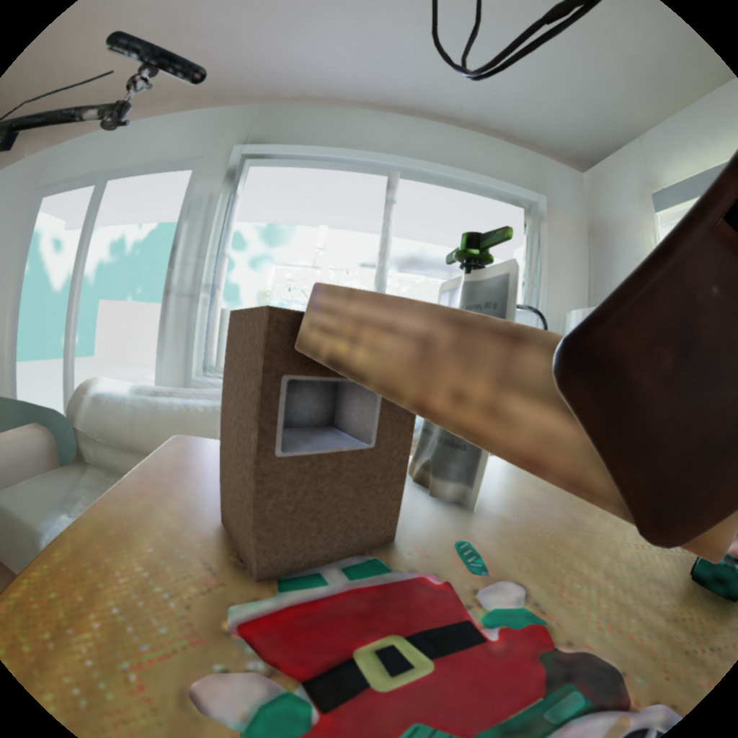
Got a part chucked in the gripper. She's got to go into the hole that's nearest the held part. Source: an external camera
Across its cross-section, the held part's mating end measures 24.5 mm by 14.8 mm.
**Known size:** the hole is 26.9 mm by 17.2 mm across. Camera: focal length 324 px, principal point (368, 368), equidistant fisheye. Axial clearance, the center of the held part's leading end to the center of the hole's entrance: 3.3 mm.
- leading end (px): (347, 327)
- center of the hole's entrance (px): (333, 416)
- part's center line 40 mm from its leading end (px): (507, 385)
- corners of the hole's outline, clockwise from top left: (286, 378), (379, 383), (371, 444), (280, 453)
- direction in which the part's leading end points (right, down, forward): [-0.63, -0.30, 0.72]
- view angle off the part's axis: 38°
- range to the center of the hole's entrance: 7.9 cm
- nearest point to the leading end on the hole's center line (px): (341, 419)
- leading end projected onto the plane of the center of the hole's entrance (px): (339, 326)
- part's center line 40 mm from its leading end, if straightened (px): (511, 337)

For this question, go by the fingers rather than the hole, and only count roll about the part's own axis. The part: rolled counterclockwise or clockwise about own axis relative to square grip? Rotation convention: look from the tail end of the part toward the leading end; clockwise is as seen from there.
clockwise

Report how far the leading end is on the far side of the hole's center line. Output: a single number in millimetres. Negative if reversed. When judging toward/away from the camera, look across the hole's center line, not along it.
-5

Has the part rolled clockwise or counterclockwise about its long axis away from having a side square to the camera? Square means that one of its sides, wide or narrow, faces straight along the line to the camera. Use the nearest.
counterclockwise

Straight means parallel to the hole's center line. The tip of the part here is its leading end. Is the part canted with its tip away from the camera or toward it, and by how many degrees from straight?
Tip toward the camera, 4°

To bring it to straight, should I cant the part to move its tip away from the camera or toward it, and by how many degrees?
Tip away from the camera, 4°

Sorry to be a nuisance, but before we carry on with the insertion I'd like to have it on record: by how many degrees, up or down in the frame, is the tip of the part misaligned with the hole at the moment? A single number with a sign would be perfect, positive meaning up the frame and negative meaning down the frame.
+9°

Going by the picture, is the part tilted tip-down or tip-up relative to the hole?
tip-up

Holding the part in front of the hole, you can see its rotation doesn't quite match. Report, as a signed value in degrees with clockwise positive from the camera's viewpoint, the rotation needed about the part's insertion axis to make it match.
-5 degrees
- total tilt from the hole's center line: 10°
